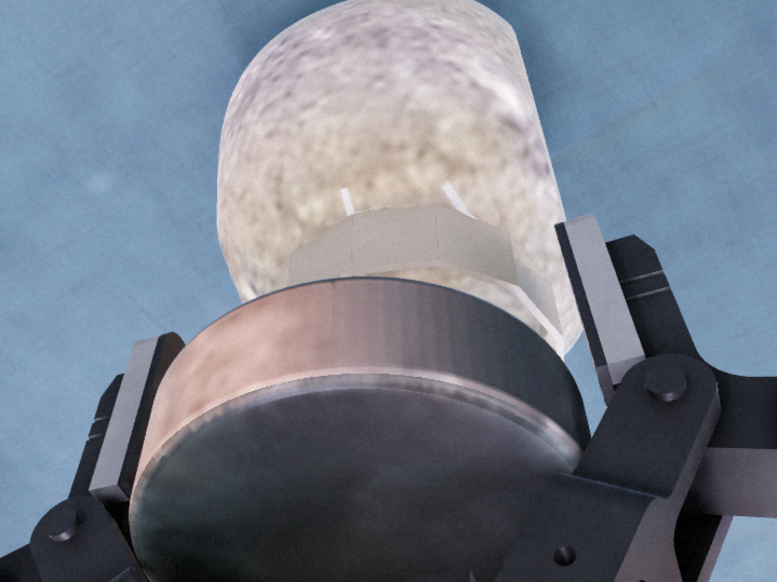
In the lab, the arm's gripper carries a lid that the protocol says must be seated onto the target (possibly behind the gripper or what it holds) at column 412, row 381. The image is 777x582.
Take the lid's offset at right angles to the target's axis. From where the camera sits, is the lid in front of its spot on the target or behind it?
in front

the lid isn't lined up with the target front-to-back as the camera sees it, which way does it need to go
back, away from the camera

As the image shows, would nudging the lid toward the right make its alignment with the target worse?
No
